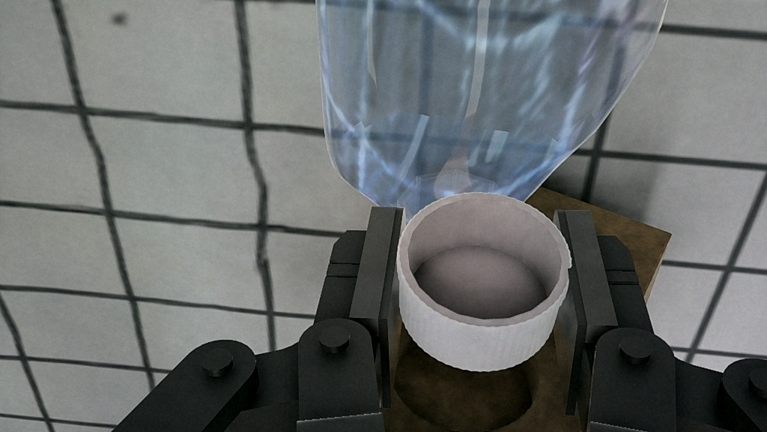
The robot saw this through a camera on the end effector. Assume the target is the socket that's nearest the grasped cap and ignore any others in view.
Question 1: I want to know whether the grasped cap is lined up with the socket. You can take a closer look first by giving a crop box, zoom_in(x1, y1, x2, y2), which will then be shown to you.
zoom_in(320, 102, 650, 432)
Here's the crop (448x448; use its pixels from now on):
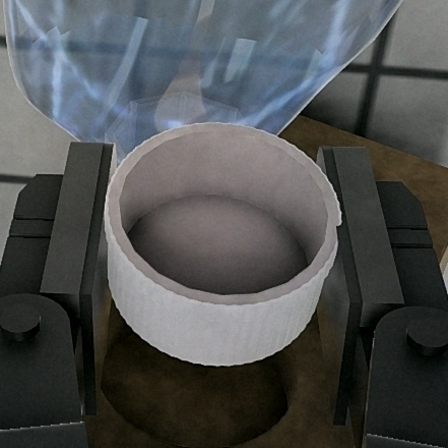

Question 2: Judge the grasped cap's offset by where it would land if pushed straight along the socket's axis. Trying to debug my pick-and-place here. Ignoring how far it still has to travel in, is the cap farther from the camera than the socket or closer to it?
Farther

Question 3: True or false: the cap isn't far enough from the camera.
False

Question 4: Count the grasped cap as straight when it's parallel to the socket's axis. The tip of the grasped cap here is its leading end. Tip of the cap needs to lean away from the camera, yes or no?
No

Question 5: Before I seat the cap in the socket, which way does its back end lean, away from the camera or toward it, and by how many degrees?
Toward the camera, by 8 degrees.

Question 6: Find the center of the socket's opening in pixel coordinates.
[195, 360]

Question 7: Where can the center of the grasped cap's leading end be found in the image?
[212, 277]

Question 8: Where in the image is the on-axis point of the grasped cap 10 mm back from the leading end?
[218, 236]

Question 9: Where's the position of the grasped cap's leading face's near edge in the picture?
[197, 368]

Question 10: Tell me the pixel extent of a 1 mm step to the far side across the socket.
5.0

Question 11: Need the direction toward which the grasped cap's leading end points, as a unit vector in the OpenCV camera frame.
[0.00, 0.66, 0.75]

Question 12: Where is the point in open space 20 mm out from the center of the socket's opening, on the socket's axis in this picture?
[209, 273]

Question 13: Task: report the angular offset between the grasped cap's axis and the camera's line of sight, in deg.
35

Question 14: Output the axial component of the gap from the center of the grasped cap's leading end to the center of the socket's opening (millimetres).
17

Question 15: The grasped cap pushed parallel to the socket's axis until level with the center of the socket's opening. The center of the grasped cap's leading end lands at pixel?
[200, 352]

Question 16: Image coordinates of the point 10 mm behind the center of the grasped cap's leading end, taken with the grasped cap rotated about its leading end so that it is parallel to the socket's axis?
[220, 229]

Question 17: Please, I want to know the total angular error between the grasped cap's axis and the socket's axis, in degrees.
8
